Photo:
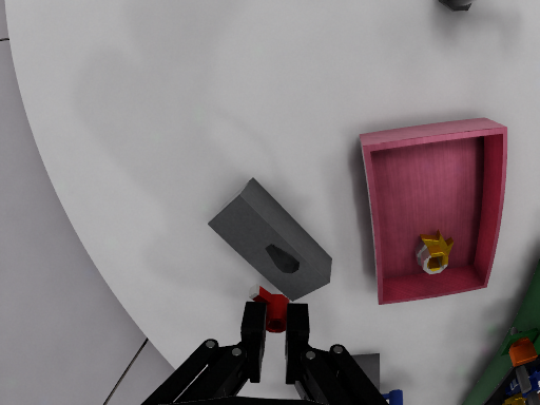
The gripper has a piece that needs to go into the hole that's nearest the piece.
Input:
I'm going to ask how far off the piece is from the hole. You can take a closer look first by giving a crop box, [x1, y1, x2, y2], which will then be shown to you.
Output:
[190, 210, 350, 370]
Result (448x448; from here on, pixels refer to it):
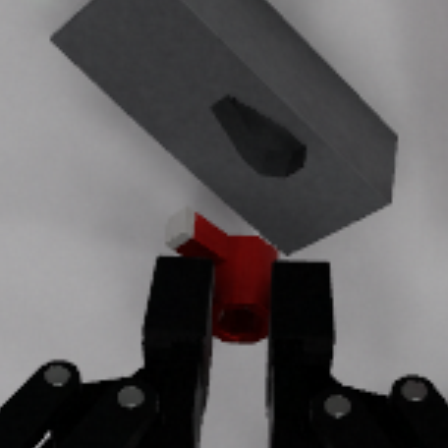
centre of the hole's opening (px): (257, 137)
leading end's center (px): (223, 243)
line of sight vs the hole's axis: 41°
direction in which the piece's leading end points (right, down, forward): [0.06, -0.47, 0.88]
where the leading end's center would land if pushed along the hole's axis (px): (262, 126)
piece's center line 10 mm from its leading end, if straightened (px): (208, 287)
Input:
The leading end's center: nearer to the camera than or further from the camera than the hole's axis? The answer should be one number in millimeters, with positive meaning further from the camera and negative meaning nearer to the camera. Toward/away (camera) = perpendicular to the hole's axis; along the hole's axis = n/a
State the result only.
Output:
-3
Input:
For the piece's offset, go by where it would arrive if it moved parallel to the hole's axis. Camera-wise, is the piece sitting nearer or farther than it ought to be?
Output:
nearer
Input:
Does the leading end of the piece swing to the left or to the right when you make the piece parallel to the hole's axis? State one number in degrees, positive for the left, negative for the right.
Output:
-10
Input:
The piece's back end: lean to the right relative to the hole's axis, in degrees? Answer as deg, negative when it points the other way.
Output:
10
